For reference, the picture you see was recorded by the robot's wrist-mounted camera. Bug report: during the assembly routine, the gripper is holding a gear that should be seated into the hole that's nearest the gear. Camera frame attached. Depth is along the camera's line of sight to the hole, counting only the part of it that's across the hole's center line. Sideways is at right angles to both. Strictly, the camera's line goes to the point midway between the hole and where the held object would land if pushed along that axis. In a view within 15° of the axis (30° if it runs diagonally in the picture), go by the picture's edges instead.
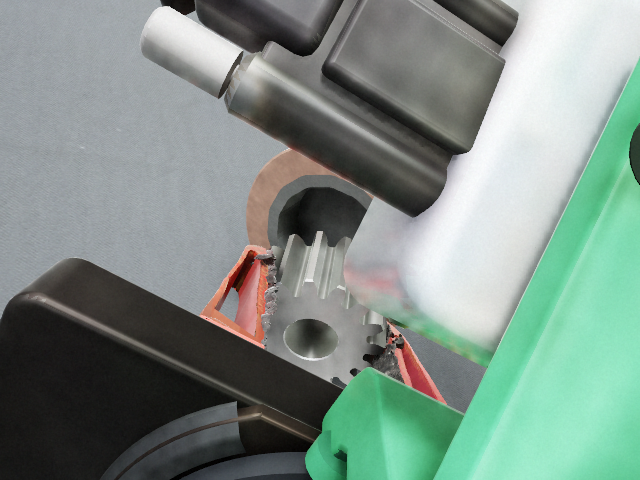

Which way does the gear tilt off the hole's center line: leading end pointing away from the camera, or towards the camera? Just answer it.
Away
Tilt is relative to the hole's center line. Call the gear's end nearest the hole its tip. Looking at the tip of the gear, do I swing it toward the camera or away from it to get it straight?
Toward
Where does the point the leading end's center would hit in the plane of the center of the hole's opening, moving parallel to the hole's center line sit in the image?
(349, 259)
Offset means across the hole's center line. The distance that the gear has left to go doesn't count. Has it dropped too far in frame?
Yes
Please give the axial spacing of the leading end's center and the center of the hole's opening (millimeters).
20.2
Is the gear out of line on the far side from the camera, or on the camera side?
On the camera side, 2.5 mm.
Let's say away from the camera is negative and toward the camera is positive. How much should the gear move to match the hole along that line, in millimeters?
-2.5 mm
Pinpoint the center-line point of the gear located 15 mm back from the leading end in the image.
(315, 316)
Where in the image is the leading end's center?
(321, 286)
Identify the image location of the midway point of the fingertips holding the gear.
(315, 301)
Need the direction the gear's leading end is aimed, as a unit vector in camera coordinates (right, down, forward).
[0.12, -0.53, 0.84]
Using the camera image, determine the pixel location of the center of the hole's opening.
(329, 246)
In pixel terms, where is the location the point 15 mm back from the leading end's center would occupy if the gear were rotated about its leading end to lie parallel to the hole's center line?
(296, 309)
